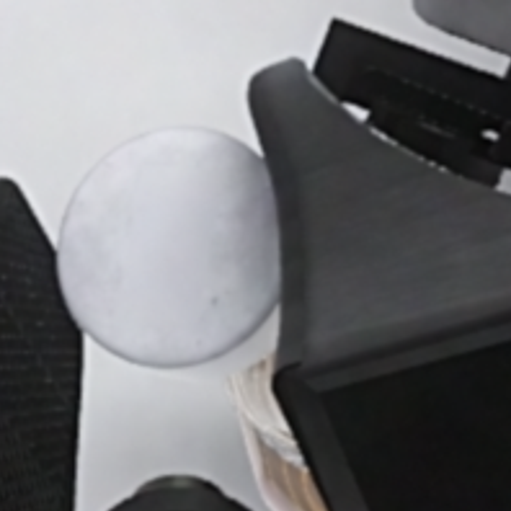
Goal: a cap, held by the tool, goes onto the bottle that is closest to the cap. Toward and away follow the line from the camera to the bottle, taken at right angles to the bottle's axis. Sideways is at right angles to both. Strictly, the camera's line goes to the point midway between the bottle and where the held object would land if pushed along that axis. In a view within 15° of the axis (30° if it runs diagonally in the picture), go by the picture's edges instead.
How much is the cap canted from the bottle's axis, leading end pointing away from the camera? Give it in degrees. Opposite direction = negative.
+7
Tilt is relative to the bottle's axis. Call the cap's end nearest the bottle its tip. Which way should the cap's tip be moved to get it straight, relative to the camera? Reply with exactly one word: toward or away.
toward
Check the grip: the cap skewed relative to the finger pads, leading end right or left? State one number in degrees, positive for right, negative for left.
+1
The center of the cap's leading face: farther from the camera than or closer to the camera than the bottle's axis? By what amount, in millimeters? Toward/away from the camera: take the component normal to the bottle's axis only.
Farther, 16.5 mm
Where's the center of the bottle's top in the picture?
(310, 351)
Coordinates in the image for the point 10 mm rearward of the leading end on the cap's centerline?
(174, 246)
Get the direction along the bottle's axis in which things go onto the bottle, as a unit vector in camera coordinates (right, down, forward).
[0.48, 0.25, 0.84]
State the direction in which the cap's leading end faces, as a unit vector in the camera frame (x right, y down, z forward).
[0.37, 0.24, 0.90]
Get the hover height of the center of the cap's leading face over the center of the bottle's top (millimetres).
6.7 mm
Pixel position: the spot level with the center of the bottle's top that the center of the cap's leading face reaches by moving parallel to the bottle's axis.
(218, 277)
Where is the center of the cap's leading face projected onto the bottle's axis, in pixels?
(293, 342)
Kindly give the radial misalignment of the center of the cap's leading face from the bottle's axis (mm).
16.6 mm
